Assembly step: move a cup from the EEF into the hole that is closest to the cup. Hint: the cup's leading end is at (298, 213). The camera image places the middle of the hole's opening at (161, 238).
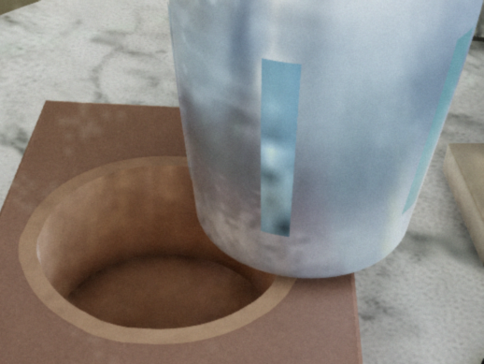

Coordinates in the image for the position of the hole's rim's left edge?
(38, 232)
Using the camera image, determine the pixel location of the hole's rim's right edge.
(287, 244)
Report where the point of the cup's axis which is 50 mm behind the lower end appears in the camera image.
(313, 68)
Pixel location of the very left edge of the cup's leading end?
(196, 208)
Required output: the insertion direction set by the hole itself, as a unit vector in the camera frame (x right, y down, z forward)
[0.00, 0.77, 0.64]
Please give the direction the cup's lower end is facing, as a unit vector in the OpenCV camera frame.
[0.00, 0.78, 0.63]
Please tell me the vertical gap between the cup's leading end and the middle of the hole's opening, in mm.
0.6 mm
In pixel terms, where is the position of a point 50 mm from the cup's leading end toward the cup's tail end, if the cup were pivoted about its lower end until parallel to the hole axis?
(313, 69)
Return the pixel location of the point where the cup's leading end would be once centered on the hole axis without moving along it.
(161, 236)
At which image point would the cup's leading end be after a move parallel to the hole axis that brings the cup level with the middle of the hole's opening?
(297, 214)
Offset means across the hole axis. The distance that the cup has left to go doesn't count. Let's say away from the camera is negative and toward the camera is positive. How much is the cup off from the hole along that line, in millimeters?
-14.3 mm
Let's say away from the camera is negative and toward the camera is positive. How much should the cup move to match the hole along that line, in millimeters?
+14.3 mm
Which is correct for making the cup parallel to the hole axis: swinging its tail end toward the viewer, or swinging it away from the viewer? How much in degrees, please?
toward, 1 degree
